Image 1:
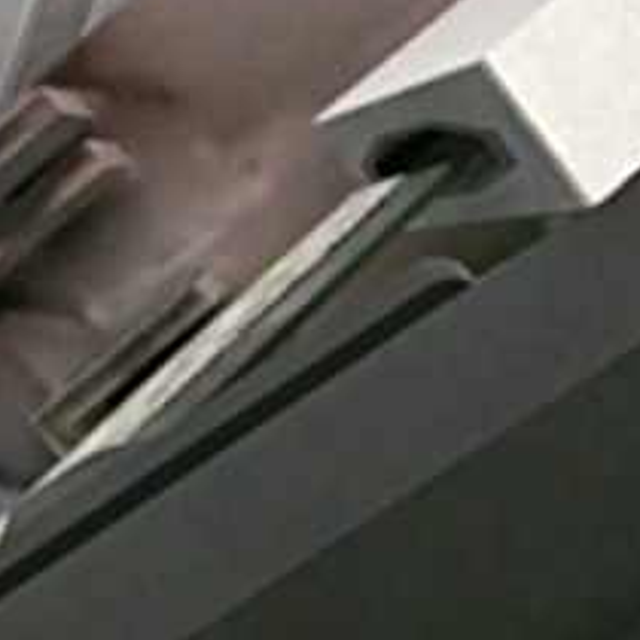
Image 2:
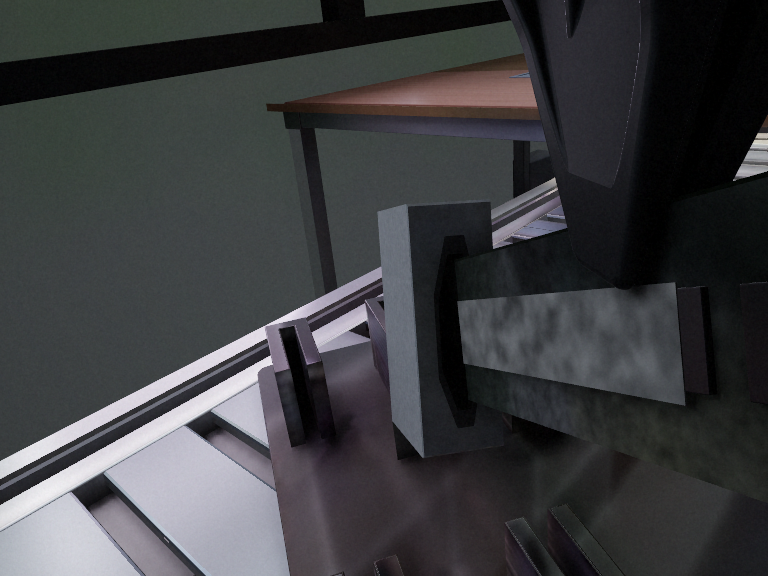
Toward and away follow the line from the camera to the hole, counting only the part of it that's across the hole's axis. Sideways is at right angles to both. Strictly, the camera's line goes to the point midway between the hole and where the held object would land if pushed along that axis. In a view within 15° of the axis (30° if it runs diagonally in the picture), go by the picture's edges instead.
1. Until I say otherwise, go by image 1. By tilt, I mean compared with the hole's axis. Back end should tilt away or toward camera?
away
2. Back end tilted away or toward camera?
toward
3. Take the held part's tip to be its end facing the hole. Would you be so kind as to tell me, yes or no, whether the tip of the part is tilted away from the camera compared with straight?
Yes
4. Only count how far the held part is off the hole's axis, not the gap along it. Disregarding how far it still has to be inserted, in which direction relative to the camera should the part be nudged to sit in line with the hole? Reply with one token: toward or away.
away
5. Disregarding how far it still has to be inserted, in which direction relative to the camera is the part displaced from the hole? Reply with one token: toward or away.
toward
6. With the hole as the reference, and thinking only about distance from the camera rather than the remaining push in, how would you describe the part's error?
Closer to the camera than the target
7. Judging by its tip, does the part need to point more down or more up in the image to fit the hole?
down
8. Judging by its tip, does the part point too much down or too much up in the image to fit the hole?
up
